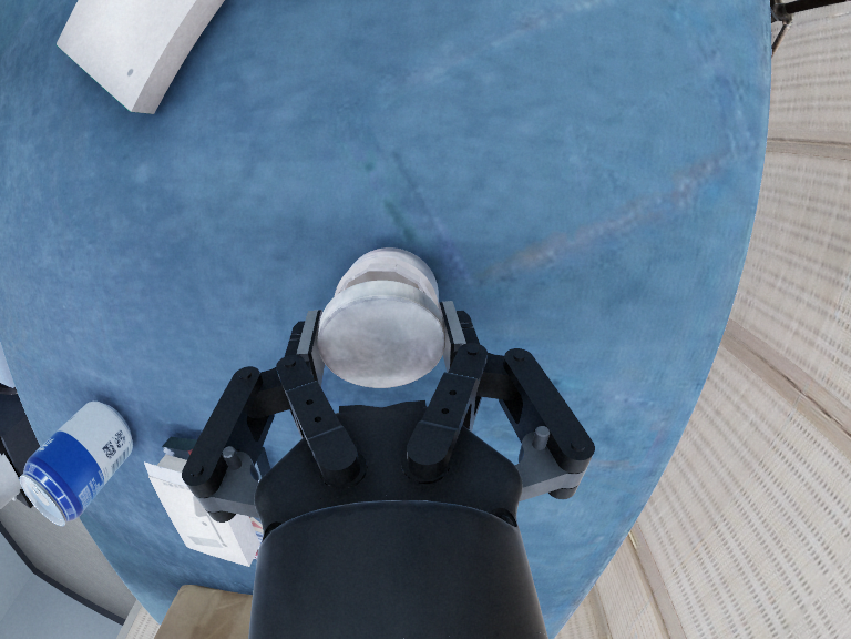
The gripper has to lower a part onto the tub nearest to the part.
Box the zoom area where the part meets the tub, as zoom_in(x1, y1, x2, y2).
zoom_in(290, 240, 500, 450)
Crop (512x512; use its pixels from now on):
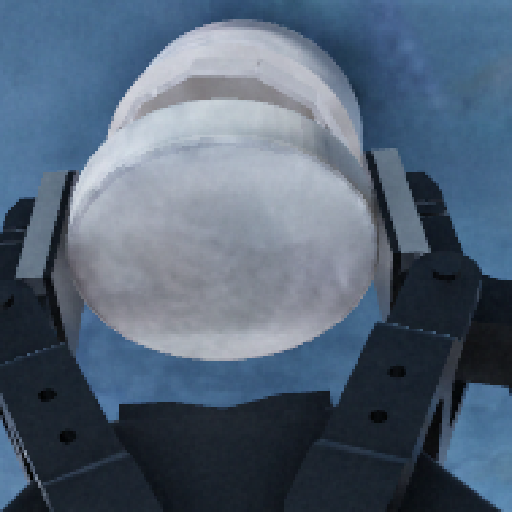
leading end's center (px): [222, 218]
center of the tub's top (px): [225, 186]
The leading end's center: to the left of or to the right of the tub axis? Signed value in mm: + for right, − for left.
1.5
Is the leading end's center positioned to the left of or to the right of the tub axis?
right
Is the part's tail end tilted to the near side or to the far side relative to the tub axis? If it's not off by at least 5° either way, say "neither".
far side
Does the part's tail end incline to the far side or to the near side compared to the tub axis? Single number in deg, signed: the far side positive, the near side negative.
15
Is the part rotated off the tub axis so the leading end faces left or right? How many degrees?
14° left
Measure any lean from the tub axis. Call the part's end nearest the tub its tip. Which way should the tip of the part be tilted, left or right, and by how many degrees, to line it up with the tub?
Right, 14 degrees
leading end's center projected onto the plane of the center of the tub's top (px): [232, 188]
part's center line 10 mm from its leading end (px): [223, 254]
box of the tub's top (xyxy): [105, 68, 349, 294]
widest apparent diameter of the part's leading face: 300 px
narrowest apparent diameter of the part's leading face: 221 px
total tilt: 20°
